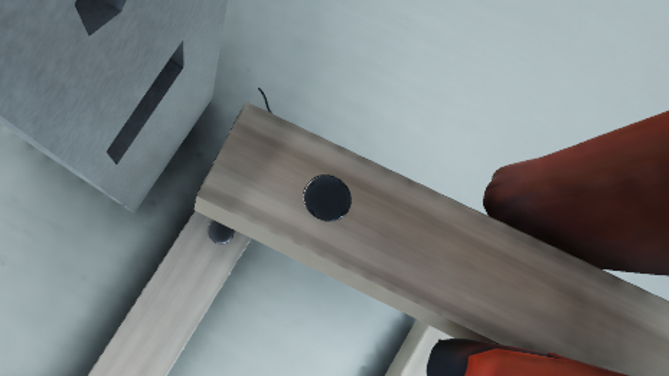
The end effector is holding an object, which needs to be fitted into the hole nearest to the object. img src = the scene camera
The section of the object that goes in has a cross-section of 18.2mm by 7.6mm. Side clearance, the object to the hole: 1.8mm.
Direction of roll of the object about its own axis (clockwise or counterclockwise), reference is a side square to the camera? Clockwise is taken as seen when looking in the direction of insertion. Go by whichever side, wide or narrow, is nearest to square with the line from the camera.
clockwise

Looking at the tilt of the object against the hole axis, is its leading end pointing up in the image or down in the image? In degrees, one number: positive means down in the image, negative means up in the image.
8

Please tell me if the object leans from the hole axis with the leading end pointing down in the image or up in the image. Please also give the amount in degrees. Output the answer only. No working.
8° down

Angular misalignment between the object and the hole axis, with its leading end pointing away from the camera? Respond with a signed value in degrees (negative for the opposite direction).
1

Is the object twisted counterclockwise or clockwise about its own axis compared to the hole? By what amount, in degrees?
11° clockwise

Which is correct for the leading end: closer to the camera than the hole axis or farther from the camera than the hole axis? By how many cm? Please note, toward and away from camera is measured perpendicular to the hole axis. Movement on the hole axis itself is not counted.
0.29 cm closer

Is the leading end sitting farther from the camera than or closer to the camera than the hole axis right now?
closer

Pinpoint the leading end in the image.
(218, 156)

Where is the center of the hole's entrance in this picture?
(147, 106)

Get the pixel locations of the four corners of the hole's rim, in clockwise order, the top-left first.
(183, 38), (183, 67), (116, 165), (105, 151)

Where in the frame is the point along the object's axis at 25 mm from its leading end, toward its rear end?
(359, 223)

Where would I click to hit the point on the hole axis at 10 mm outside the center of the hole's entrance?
(197, 138)

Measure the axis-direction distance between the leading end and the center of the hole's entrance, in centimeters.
1.49

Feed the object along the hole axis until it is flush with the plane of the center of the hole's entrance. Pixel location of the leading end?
(142, 105)
